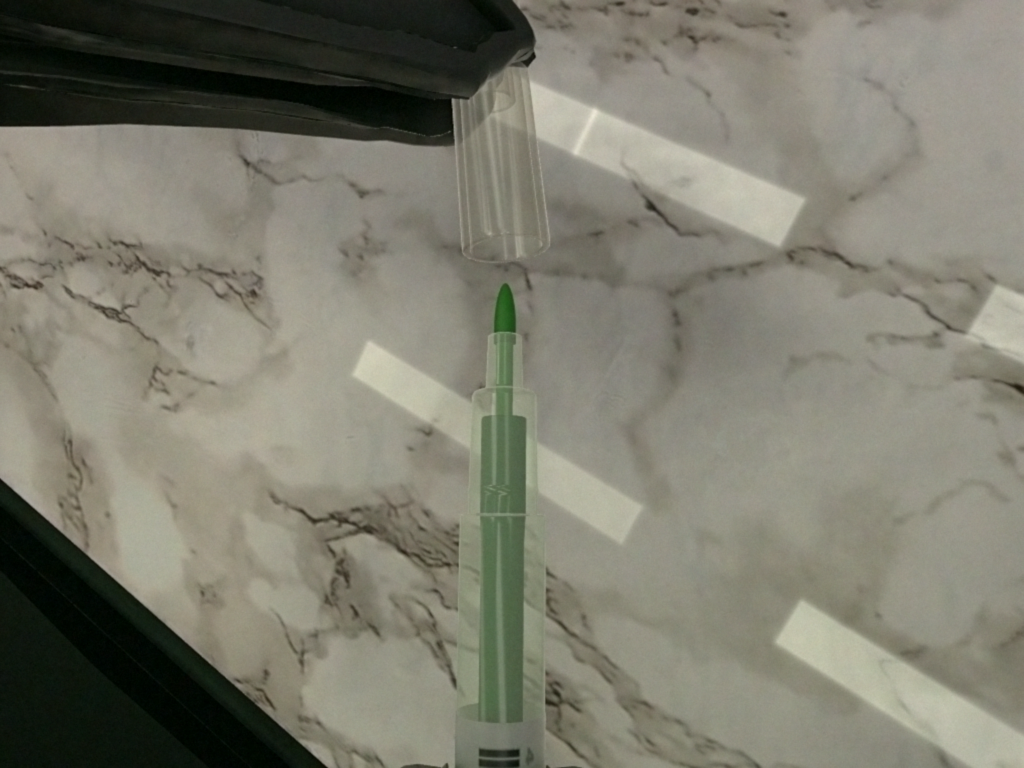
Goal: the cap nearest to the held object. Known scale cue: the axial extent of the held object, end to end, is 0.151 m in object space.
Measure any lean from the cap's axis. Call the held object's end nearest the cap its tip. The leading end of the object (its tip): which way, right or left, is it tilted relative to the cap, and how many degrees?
Right, 6°
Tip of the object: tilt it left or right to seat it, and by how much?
Left by 6°
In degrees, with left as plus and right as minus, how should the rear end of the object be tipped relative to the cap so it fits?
-6°
